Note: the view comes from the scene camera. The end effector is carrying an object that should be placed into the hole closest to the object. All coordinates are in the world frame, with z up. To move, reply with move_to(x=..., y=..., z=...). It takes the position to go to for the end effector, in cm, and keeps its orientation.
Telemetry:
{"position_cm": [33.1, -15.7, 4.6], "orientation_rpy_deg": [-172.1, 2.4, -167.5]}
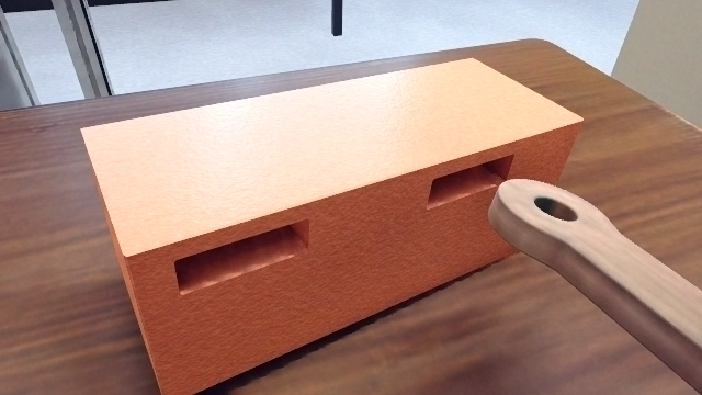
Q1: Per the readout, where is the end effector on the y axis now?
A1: -15.7
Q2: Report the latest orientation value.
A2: [-172.1, 2.4, -167.5]
